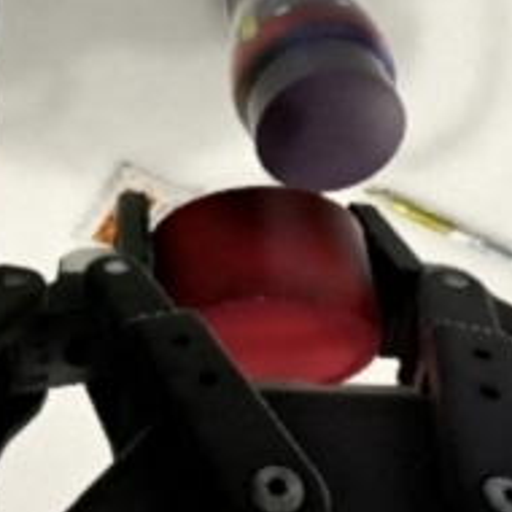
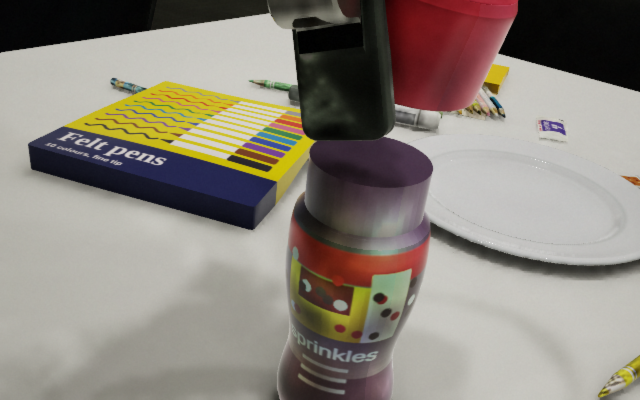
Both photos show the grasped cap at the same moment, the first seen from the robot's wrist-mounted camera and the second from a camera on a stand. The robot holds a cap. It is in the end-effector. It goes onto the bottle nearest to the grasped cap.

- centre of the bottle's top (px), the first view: (329,136)
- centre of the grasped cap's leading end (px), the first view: (251,251)
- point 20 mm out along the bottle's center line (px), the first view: (345,179)
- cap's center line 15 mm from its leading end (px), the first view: (255,306)
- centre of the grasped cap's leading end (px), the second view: (386,62)
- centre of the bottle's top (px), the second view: (371,157)
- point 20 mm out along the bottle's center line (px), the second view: (380,100)
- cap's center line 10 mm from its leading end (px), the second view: (400,27)
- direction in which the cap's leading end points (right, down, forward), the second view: [-0.29, 0.79, 0.54]
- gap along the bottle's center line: 39.7 mm
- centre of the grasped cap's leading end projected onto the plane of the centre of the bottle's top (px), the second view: (365,193)
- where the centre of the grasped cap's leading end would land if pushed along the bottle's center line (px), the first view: (235,157)

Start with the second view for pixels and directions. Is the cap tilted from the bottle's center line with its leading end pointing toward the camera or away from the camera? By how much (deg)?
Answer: 5 degrees away

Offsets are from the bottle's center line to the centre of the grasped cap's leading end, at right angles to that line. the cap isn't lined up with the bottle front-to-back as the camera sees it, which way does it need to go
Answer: back, away from the camera

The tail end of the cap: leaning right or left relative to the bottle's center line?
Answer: right

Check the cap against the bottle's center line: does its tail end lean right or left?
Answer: right
